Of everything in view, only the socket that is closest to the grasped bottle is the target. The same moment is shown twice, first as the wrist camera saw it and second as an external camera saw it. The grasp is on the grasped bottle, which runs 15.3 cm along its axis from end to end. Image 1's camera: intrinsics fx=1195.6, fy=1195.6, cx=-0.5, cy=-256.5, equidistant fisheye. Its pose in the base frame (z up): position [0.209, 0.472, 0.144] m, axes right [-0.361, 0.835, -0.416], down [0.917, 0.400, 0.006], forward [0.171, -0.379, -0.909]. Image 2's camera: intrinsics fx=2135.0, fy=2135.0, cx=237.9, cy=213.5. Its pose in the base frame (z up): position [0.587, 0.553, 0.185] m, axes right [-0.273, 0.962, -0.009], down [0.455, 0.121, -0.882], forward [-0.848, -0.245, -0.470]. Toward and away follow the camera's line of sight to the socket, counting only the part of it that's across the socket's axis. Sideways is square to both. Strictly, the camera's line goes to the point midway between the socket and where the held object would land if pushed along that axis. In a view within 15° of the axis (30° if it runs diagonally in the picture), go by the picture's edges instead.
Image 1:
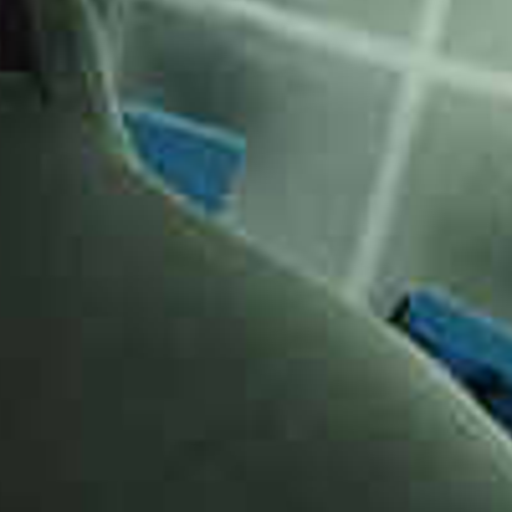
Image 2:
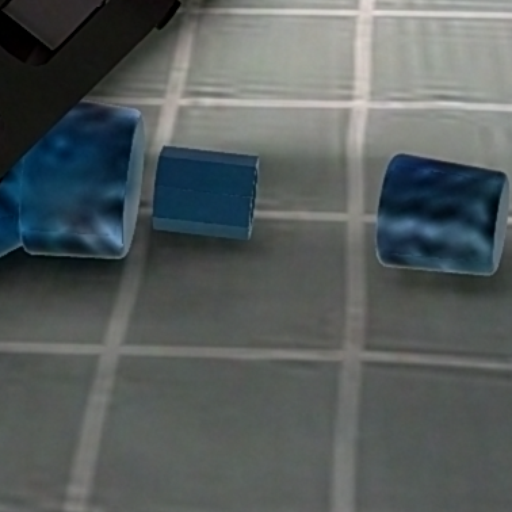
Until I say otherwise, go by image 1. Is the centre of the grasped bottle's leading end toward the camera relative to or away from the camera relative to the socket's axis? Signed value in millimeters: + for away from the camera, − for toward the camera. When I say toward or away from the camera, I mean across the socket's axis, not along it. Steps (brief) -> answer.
Image 1: leading end at (226, 194), socket at (376, 352)
Image 2: leading end at (254, 198), socket at (386, 208)
Let g be the gap along the axis, d the offset away from image 1's camera, and s the offset downward in image 1
s ≈ -8.5 mm
In image 1 it looks 24.8 mm out along the axis: 0.99 g + 0.14 d = 24.8
In image 2 it looks 1.2 mm across the axis (down is positive): 1.0 d + 0.03 s = 1.2
Solving: g = 24.8 mm, d = 1.5 mm
So: +1.5
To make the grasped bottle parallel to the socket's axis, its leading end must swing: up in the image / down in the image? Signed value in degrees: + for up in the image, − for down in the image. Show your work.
Leading end at (226, 194)
10 mm back along its center line: (147, 169)
If it were straight, that would be at (153, 155)
The difference has a component of 14.8 px down in the image
At about 8.3 px/mm, that's 14.8 / 8.3 = 1.8 mm
Its tail end leans asin(1.8 / 10) = 10° that way, so its leading end points up in the image
So: -10
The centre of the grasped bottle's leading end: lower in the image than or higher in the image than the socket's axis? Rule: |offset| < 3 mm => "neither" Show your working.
Leading end at (226, 194), socket at (376, 352)
Gap along the axis ≈ 24.9 mm
Pushed straight in, it lands at (410, 288)
Its miss has a component of 73.3 px up in the image
Scale that way ≈ 8.59 px/mm
Offset = 73.3 / 8.59 = 8.5 mm
So: higher
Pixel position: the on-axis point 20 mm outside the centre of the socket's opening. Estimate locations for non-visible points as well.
(227, 276)
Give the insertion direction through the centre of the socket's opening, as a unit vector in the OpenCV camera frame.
[0.84, 0.40, -0.37]
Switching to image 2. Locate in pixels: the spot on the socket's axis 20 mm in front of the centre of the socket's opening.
(271, 193)
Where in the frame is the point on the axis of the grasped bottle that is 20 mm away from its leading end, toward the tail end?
(140, 185)
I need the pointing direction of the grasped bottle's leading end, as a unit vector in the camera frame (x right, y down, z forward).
[0.99, 0.11, -0.06]
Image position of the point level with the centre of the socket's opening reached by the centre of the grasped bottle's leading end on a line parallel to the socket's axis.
(394, 217)
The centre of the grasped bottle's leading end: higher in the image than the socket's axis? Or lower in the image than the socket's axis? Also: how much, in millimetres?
1.2 mm lower
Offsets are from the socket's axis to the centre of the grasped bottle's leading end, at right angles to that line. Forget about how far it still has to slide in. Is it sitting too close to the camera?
No
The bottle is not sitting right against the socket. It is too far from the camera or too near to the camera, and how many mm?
Too far from the camera, by 8.6 mm.
